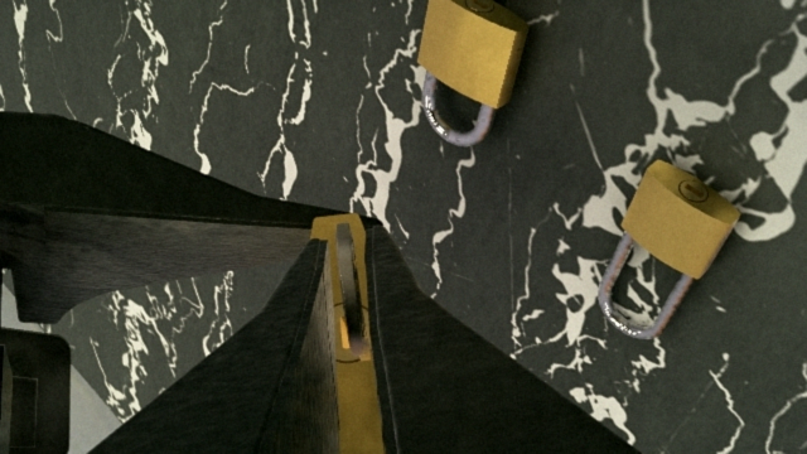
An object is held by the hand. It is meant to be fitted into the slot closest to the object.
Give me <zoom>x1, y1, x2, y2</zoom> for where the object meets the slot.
<zoom>290, 250, 460, 420</zoom>
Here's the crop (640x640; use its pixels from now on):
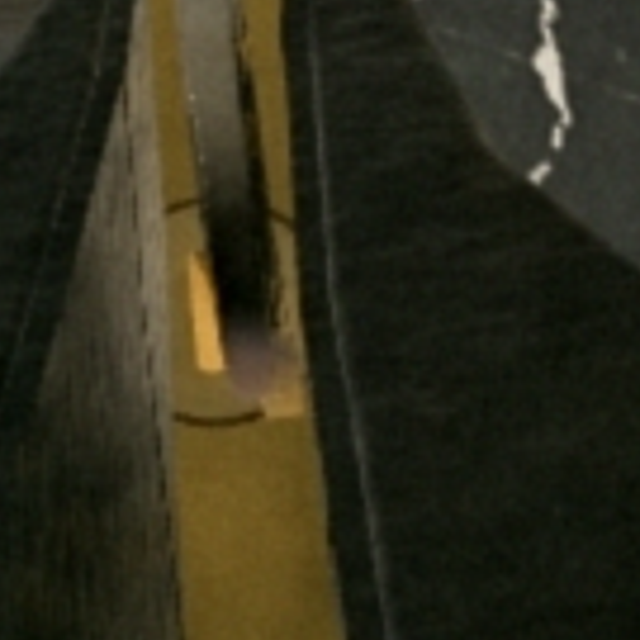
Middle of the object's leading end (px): (282, 386)
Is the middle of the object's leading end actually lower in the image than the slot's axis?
Yes
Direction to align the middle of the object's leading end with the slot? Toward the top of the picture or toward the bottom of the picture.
Up
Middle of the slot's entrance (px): (216, 309)
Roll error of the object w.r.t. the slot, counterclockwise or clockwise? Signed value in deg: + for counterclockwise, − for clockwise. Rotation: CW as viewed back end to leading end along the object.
2
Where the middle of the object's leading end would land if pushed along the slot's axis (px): (295, 424)
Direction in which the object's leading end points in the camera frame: [0.02, 0.39, 0.92]
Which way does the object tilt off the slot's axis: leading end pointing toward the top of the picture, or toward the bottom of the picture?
Down
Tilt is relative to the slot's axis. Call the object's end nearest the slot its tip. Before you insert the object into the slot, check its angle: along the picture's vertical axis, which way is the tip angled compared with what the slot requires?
Down
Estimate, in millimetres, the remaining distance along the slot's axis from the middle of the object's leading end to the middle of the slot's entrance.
Can't tell exactly from nearly end-on: probably 0 to 15 mm. A side view would help.
